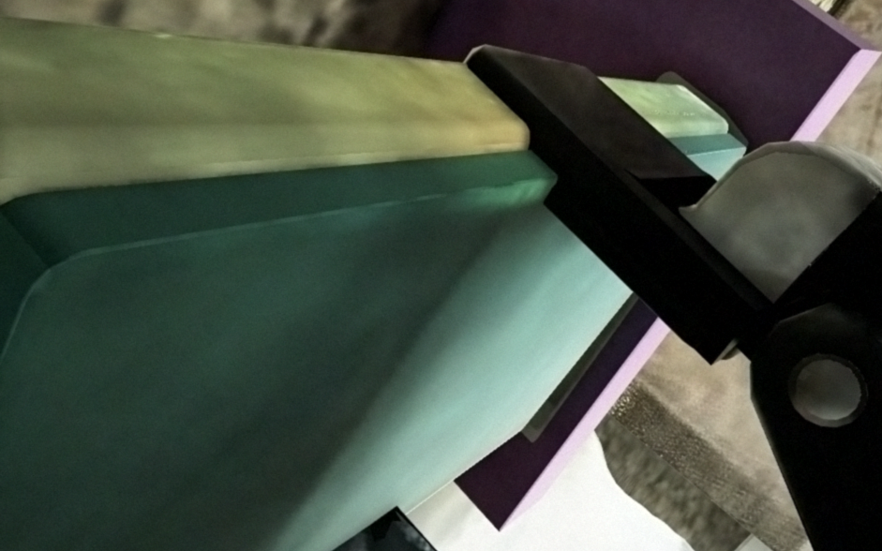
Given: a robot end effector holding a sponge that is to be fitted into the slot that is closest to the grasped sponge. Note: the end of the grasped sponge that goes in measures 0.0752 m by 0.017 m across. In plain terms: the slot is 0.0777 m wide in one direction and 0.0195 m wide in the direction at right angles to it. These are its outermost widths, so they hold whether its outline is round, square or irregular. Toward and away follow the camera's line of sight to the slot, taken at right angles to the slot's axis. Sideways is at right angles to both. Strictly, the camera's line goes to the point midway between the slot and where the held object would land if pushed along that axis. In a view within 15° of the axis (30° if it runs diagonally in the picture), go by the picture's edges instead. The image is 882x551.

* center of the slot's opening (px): (593, 273)
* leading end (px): (595, 270)
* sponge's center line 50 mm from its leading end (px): (439, 339)
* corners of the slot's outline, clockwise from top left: (659, 82), (741, 147), (537, 432), (478, 370)
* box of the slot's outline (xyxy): [478, 82, 741, 432]
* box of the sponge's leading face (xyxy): [467, 83, 753, 430]
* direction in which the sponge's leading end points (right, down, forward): [0.41, -0.14, 0.90]
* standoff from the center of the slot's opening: 7.0 mm
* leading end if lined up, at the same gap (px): (574, 281)
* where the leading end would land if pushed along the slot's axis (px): (613, 263)
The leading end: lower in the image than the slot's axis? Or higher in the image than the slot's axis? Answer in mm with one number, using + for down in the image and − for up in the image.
-0.3
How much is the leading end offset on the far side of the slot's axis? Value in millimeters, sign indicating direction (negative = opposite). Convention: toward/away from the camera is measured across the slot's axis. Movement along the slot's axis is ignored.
-5.4
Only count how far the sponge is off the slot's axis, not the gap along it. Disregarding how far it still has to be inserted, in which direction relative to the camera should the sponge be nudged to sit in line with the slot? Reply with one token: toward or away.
away
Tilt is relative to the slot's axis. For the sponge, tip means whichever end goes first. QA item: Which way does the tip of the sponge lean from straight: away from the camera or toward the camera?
The tip leans 6.5° away from the camera.
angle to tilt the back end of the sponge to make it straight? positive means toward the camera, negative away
-6.5°
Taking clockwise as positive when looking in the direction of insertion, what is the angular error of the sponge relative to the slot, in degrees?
1.9°
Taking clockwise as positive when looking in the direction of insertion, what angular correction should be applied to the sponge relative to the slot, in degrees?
-1.9°
